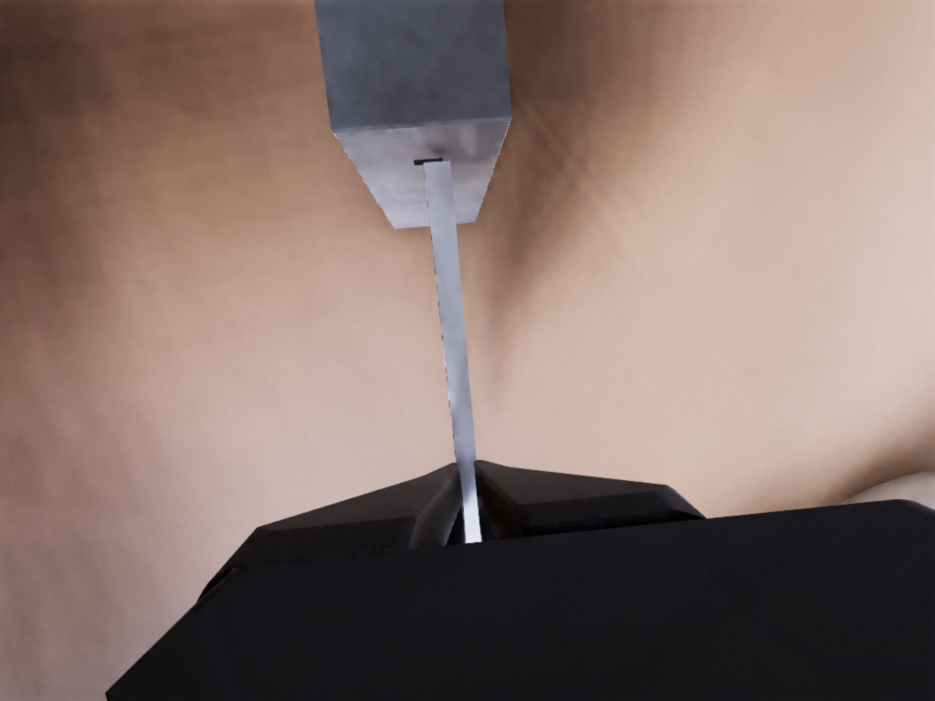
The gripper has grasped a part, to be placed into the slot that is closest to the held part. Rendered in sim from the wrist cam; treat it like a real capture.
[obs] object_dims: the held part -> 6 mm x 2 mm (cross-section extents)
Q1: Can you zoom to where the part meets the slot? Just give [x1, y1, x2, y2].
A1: [310, 90, 500, 280]
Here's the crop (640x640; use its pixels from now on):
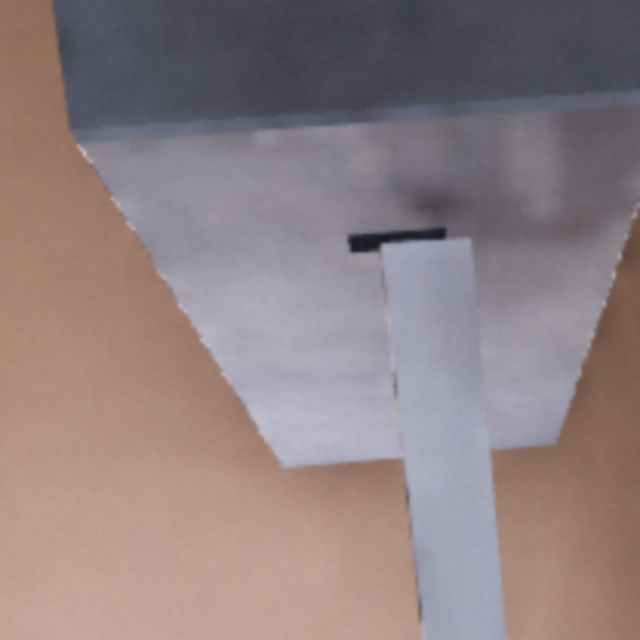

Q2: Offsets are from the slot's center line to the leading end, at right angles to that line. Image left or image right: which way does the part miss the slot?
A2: Image right

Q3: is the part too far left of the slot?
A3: no

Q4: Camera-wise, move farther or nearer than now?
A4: Farther

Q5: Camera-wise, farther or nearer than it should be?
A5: Nearer

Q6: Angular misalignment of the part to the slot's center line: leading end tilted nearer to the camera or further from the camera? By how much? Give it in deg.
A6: Nearer, 12 deg

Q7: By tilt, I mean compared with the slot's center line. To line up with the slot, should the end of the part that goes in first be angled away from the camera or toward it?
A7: away

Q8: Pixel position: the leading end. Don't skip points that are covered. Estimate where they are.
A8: (424, 243)

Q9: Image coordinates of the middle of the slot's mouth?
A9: (397, 240)

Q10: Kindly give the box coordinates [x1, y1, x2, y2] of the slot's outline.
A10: [345, 227, 446, 253]

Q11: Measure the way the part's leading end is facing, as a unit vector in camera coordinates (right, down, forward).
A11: [-0.08, -0.94, -0.32]

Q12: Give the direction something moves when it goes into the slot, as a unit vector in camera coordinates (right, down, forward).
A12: [-0.10, -0.99, -0.12]

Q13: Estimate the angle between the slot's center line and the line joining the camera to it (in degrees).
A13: 69 deg

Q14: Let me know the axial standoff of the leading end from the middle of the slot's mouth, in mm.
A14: 3 mm

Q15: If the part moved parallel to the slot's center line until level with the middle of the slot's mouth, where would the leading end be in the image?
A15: (419, 190)
